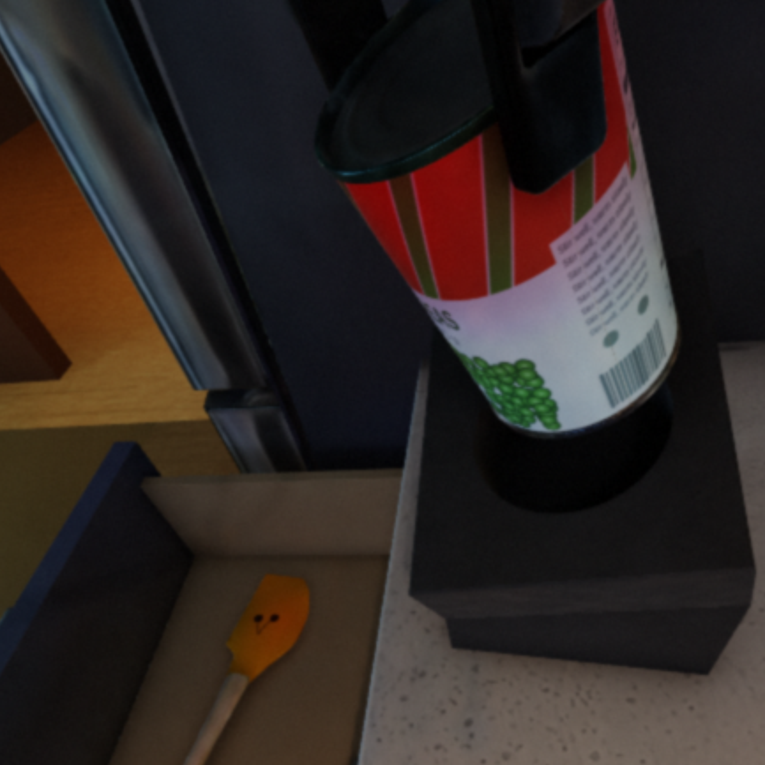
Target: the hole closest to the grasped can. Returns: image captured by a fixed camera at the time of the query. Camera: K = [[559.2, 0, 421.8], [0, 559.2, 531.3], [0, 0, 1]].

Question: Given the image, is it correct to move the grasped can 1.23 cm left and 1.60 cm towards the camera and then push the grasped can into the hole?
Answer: No. Swing the grasped can's back end 4° right, pivoting on its leading end. Then make that move, and slide it straight in.
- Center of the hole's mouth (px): x=565, y=423
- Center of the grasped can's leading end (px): x=575, y=355
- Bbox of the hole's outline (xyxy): [473, 343, 673, 512]
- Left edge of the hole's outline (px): x=474, y=459
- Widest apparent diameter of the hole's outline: 208 px
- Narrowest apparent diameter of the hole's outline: 160 px
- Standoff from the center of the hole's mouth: 1.75 cm
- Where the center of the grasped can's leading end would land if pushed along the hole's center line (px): x=584, y=382
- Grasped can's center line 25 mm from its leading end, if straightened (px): x=560, y=309
